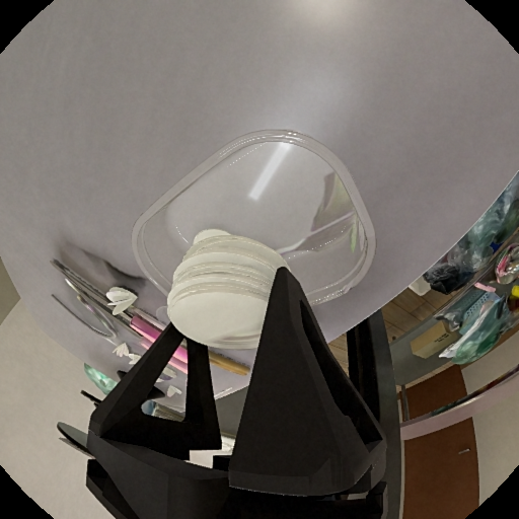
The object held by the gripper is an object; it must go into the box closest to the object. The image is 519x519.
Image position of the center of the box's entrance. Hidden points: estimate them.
x=236, y=260
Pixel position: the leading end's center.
x=233, y=273
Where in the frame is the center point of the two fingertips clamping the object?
x=234, y=296
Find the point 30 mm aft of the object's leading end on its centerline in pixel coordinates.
x=226, y=326
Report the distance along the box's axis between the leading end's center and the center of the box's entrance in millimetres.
9.2 mm
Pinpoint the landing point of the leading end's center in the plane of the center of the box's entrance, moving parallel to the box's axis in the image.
x=237, y=261
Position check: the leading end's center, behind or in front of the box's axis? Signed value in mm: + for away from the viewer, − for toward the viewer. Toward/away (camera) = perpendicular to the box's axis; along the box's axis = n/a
0.7
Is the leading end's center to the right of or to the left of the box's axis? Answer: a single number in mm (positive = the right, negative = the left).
0.7
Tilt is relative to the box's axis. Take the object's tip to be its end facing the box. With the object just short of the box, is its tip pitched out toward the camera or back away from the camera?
Out toward the camera
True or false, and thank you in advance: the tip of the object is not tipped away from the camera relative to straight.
True
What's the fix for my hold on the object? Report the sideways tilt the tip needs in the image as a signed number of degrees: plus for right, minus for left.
10°
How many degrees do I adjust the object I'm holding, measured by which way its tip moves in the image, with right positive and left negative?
10°
